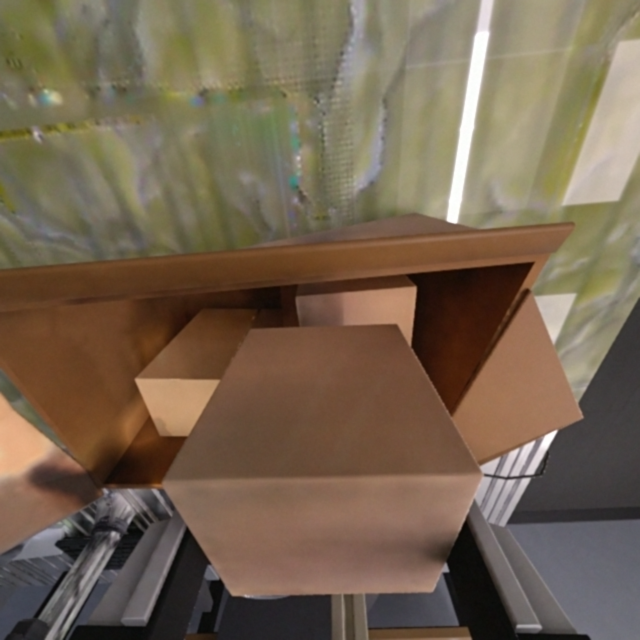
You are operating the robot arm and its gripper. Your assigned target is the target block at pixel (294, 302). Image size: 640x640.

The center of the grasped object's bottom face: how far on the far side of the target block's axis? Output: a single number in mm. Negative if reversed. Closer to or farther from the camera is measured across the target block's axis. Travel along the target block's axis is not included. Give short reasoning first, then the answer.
Leading end at (326, 381), target block at (294, 302)
Gap along the axis ≈ 86.6 mm
Pushed straight on, it lands at (323, 301)
Its miss has a component of 4.7 px closer to the camera
Scale that way ≈ 1.22 px/mm
Offset = 4.7 / 1.22 = 3.9 mm
Answer: -3.9
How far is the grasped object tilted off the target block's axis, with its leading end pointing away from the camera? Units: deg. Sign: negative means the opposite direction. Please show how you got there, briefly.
Leading end at (326, 381)
50 mm back along its center line: (331, 514)
If it were straight, that would be at (331, 514)
The difference has a component of 0.6 px closer to the camera
At about 1.99 px/mm, that's 0.6 / 1.99 = 0.3 mm
Its rear end leans asin(0.3 / 50) = 0° that way
Answer: 0
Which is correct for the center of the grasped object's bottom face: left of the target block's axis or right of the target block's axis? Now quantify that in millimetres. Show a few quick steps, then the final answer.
Leading end at (326, 381), target block at (294, 302)
Gap along the axis ≈ 86.6 mm
Pushed straight on, it lands at (323, 301)
Its miss has a component of 28.9 px right
Scale that way ≈ 1.33 px/mm
Offset = 28.9 / 1.33 = 21.7 mm
Answer: 21.7 mm right
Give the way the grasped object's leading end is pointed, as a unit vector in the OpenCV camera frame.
[0.00, -0.47, 0.88]
